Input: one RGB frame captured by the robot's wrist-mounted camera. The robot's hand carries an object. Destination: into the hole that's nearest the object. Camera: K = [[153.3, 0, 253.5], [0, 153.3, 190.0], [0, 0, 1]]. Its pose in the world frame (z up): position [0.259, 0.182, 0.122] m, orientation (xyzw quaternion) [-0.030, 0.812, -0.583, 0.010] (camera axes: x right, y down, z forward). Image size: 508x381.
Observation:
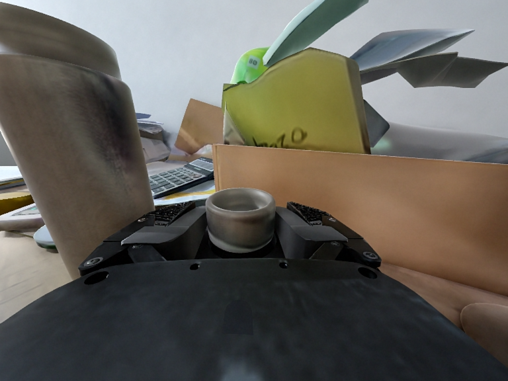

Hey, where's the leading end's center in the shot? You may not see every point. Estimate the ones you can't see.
(241, 232)

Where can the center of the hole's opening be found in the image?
(242, 236)

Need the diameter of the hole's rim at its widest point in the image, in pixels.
68 px

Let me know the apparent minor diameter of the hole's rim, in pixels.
42 px

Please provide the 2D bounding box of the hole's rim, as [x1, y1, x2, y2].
[208, 220, 276, 261]

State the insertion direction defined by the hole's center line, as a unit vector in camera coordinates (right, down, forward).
[-0.02, 0.95, 0.32]

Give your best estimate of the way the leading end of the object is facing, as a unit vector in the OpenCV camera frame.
[-0.02, 0.94, 0.33]

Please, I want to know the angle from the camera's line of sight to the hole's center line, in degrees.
55°

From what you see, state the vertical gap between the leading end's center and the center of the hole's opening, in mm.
2 mm

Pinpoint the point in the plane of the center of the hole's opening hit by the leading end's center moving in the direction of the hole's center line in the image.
(241, 233)

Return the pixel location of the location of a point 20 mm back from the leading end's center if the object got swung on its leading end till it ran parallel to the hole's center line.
(241, 213)

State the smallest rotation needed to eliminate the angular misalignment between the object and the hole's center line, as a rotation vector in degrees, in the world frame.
[0, 0, 0]

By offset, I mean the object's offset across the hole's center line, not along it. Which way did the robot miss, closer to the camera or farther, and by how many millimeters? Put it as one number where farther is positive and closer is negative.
+5 mm

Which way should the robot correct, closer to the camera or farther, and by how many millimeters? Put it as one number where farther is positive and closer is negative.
-5 mm
